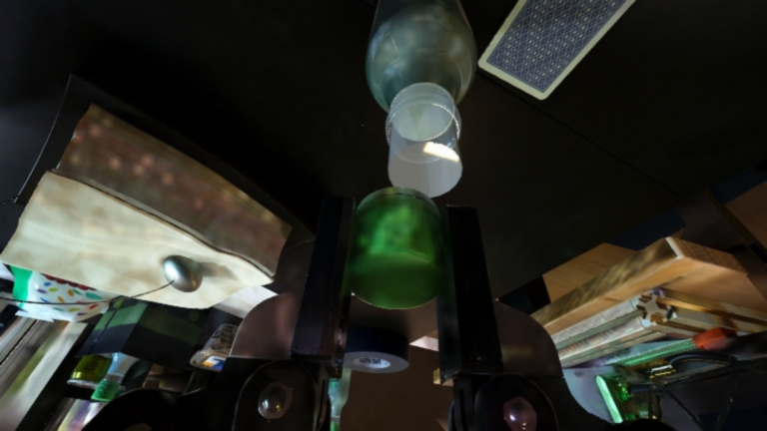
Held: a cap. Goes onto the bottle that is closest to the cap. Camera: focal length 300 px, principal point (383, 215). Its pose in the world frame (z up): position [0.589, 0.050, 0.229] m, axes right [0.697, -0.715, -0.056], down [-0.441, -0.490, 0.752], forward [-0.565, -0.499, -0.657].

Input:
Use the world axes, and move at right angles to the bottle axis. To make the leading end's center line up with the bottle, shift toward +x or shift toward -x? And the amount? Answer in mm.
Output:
+x, 13.4 mm
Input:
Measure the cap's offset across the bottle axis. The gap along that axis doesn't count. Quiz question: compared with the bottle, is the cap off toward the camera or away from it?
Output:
Away from it
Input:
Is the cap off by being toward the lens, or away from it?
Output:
Away from the lens, 11.2 mm.
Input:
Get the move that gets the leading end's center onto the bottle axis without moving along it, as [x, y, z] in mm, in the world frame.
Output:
[13.4, 3.0, 0.0]
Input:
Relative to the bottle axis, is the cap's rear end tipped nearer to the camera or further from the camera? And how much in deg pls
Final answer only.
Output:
Nearer, 8 degrees
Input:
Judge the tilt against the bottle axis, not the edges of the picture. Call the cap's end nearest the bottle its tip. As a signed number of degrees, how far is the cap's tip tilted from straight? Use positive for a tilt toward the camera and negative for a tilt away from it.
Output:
-8°
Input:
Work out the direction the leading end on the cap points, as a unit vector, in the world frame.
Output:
[-0.10, -0.09, -0.99]
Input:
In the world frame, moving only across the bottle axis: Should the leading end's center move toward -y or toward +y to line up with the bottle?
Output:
+y
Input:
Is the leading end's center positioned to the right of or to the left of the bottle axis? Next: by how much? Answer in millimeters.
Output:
Left, 8.0 mm
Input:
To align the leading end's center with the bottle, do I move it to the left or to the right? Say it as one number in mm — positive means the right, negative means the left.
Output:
8.0
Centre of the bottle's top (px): (424, 173)
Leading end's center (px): (397, 220)
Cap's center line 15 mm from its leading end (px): (396, 259)
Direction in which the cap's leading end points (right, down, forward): [0.05, -0.66, 0.75]
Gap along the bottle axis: 8.2 mm
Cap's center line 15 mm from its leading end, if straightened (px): (395, 263)
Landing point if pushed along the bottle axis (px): (398, 200)
